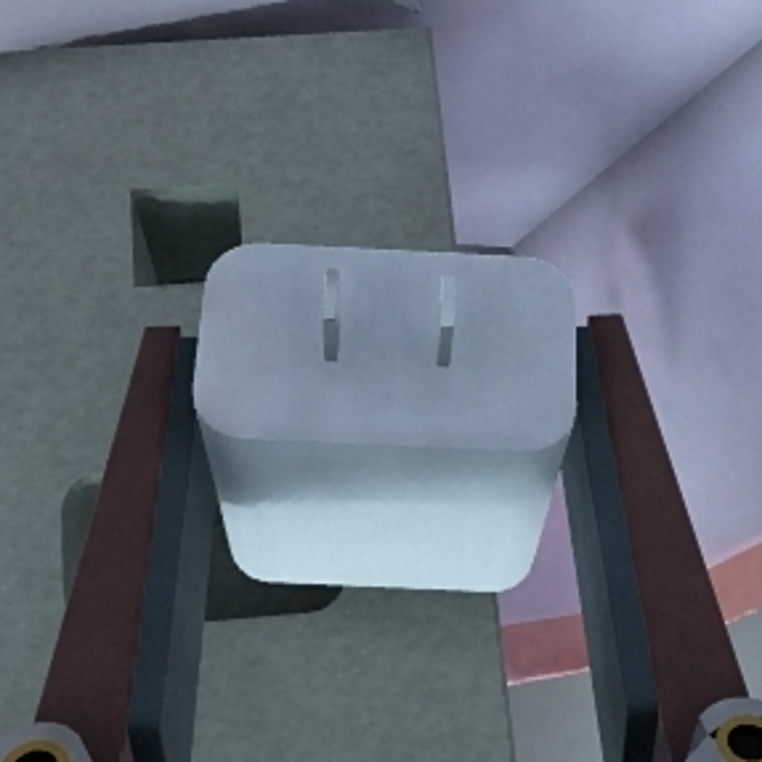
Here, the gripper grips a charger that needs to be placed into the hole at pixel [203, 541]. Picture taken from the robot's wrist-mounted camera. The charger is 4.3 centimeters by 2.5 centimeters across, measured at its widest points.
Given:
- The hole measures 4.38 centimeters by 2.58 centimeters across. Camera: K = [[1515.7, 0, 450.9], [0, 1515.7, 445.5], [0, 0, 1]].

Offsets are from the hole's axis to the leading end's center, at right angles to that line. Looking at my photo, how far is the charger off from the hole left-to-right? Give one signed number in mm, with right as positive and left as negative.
+27.6 mm
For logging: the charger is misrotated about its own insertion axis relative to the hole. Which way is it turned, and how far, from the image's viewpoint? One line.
clockwise 8 degrees
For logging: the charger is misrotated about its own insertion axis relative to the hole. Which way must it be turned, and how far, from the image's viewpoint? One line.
counterclockwise 8 degrees
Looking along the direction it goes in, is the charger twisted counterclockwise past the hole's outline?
No.
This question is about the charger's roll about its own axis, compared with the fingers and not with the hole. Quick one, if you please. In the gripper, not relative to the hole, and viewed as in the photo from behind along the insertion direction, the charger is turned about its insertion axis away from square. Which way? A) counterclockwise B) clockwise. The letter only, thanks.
B
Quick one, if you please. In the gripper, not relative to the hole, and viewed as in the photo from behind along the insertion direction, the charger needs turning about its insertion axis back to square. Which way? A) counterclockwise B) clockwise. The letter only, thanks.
A
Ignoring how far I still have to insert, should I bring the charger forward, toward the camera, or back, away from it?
I should bring it back.
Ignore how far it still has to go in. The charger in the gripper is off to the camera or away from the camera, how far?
To the camera, 5.9 mm.
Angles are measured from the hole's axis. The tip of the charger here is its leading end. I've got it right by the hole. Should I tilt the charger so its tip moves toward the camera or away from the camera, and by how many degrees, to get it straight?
Tip away from the camera, 5°
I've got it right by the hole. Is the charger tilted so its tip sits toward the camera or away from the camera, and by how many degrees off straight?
Tip toward the camera, 5°
